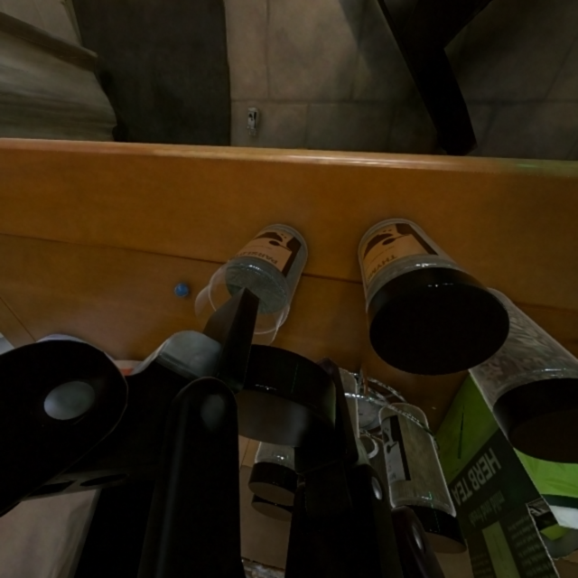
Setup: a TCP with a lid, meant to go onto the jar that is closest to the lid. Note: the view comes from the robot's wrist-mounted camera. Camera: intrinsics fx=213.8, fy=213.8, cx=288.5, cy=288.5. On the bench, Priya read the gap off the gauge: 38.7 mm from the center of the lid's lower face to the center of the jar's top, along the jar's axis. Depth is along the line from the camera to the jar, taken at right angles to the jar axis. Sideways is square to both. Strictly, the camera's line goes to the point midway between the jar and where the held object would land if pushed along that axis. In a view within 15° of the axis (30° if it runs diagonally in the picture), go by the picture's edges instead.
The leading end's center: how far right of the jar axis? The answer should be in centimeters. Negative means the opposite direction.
2.38
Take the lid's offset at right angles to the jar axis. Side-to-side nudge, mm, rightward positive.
-23.8 mm
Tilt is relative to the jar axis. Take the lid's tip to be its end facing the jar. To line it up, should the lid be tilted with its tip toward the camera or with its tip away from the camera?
Tilt it 6° with its tip away from the camera.
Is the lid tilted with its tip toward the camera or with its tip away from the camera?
It's tilted 6° with its tip toward the camera.
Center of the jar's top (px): (246,303)
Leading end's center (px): (271,382)
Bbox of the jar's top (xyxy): [207, 265, 287, 334]
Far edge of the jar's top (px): (235,330)
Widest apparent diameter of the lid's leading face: 128 px
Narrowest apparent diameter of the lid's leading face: 61 px
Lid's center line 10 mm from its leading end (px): (263,412)
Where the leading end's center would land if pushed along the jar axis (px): (292,315)
